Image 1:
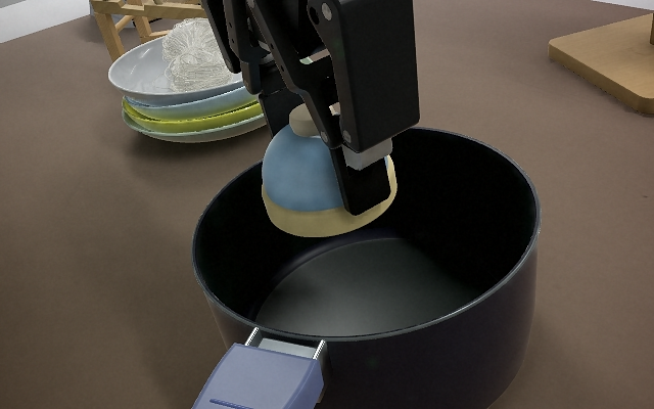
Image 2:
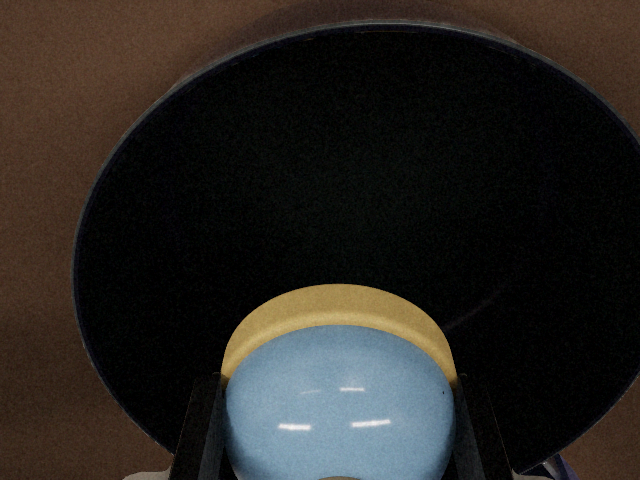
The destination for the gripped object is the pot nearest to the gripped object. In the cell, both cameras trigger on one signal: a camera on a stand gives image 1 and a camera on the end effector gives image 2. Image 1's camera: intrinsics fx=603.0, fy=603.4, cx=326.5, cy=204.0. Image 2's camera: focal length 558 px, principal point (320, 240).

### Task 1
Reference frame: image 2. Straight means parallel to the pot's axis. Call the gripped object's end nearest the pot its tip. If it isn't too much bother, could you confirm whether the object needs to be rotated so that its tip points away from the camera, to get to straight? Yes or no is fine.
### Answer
Yes
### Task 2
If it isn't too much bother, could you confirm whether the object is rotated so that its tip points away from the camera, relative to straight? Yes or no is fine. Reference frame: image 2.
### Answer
No
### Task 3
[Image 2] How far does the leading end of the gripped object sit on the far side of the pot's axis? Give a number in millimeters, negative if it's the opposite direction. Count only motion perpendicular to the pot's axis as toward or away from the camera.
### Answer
8.3
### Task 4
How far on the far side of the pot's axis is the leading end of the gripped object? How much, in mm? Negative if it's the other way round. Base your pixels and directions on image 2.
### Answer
8.3
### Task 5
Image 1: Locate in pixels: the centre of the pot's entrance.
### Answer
(359, 209)
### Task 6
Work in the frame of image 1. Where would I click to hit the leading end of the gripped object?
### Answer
(331, 195)
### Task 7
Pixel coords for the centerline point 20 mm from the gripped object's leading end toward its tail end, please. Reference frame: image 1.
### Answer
(323, 161)
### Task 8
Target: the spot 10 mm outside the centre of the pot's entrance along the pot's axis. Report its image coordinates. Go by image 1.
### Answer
(356, 193)
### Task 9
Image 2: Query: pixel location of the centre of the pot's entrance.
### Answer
(369, 329)
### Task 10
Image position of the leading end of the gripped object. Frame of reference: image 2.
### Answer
(337, 372)
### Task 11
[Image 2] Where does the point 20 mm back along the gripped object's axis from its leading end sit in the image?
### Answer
(338, 430)
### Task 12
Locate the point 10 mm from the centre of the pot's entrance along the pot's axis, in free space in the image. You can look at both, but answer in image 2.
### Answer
(371, 352)
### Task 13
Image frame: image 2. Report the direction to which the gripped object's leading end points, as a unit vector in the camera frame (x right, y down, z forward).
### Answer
[0.02, -0.54, 0.84]
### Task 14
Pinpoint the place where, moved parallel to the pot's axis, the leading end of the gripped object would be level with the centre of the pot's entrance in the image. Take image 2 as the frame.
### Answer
(336, 352)
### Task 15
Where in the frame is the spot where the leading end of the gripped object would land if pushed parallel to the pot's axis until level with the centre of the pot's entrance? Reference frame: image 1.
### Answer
(334, 209)
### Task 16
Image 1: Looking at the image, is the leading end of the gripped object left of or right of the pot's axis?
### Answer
Left
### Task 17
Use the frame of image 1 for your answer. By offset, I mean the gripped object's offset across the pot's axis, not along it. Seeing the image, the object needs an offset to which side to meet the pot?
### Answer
The right
